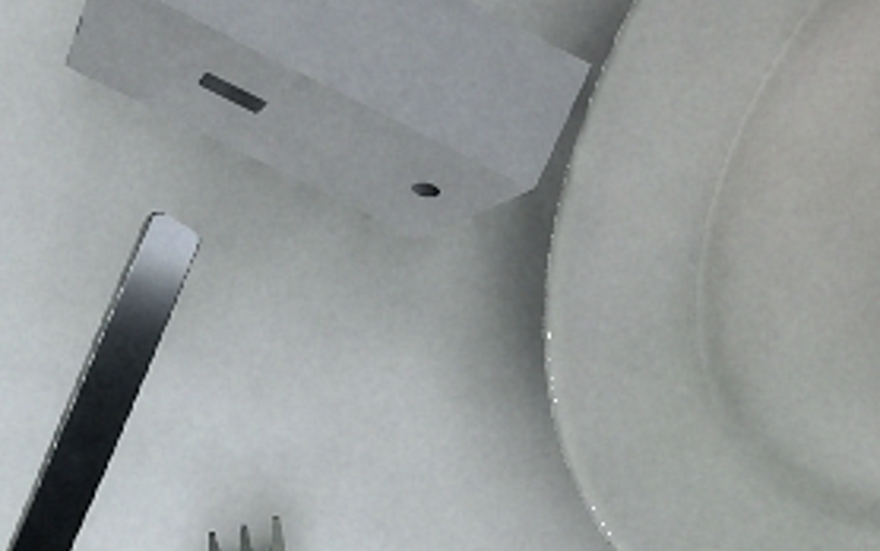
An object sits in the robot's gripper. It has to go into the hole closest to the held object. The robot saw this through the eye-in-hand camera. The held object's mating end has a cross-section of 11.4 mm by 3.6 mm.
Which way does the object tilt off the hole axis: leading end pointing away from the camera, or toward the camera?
away

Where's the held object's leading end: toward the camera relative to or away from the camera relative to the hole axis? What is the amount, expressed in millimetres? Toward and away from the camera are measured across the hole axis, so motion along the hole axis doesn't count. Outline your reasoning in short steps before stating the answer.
Leading end at (175, 224), hole at (232, 93)
Gap along the axis ≈ 27.7 mm
Pushed straight in, it lands at (236, 83)
Its miss has a component of 10.9 px toward the camera
Scale that way ≈ 2.91 px/mm
Offset = 10.9 / 2.91 = 3.7 mm
=> toward, 3.7 mm
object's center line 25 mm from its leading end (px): (122, 347)
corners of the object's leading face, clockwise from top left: (147, 212), (154, 207), (203, 236), (195, 240)
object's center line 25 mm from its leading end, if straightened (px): (121, 348)
